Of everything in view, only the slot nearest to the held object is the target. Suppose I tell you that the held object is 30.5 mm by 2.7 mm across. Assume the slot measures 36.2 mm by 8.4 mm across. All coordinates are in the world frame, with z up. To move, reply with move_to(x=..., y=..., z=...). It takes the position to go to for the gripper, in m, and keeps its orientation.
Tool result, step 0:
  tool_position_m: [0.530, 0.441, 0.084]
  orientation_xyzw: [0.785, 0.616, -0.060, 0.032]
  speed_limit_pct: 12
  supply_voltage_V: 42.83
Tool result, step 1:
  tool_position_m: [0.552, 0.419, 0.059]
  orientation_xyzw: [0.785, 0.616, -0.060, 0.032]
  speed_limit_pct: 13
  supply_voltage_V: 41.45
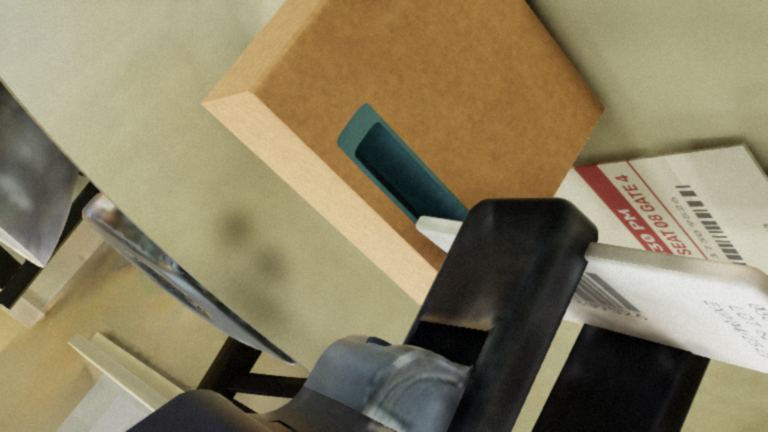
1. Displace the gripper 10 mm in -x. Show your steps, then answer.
Now at [0.552, 0.419, 0.059]
Move by [-0.010, 0.000, 0.000]
x: 0.552 - 0.010 = 0.542
y: 0.419 + 0.000 = 0.419
z: 0.059 + 0.000 = 0.059
Final answer: move_to(x=0.542, y=0.419, z=0.059)
